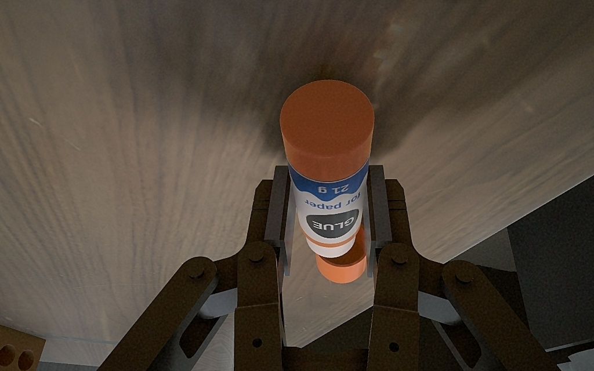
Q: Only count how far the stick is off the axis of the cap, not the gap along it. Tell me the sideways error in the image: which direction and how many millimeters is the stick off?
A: Left, 5.6 mm
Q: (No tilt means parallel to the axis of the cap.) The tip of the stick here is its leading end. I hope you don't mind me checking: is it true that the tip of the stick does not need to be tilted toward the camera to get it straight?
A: No
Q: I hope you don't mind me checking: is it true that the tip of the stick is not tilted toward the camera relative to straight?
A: Yes
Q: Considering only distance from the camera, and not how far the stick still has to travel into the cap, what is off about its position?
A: It is too far from the camera
